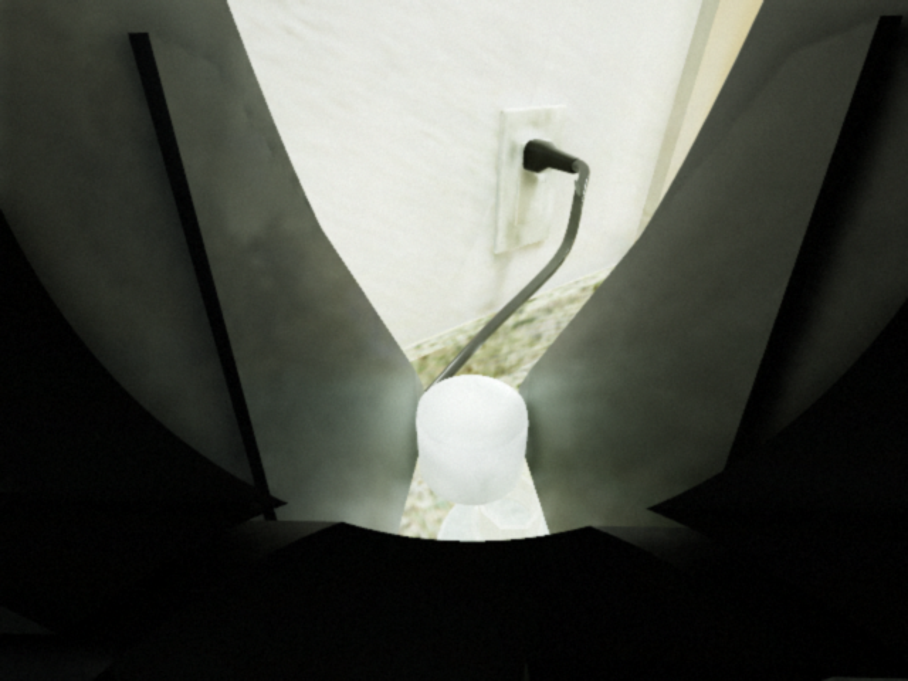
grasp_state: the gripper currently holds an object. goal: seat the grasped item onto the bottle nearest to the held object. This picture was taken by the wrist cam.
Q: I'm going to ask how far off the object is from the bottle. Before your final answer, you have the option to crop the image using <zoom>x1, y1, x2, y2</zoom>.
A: <zoom>290, 350, 600, 660</zoom>
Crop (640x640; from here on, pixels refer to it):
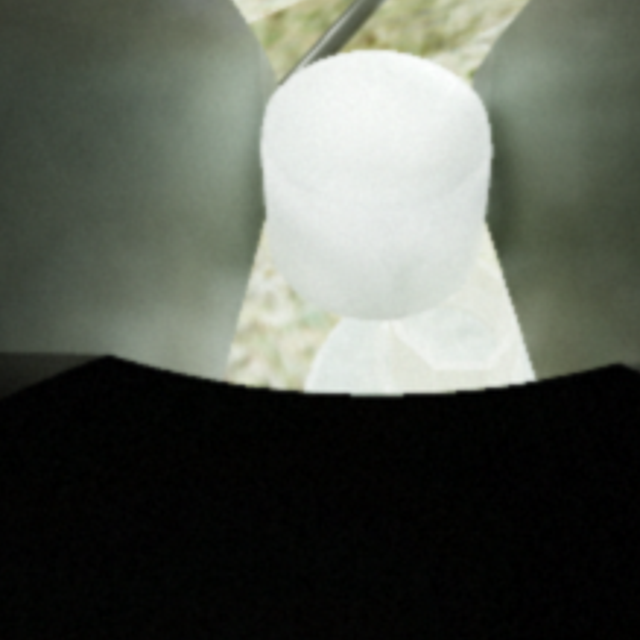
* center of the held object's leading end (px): [374, 223]
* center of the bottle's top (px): [454, 306]
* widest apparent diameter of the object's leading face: 216 px
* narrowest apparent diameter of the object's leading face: 175 px
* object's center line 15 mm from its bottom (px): [375, 141]
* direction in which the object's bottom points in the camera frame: [0.01, 0.85, 0.53]
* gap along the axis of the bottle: 37.4 mm
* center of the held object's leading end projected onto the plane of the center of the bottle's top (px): [372, 364]

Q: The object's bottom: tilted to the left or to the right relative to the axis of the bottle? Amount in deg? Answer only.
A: right, 0.4 degrees

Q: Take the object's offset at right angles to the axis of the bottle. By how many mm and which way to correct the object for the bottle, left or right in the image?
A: 13.0 mm right

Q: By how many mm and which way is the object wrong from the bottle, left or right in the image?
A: 13.0 mm left

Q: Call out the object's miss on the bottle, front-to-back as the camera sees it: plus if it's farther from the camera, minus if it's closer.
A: -12.2 mm

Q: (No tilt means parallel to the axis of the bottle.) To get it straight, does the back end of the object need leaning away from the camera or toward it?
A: Toward the camera

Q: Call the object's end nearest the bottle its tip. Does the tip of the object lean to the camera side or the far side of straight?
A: It leans to the camera side, by 4.2°.
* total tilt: 4.2 degrees
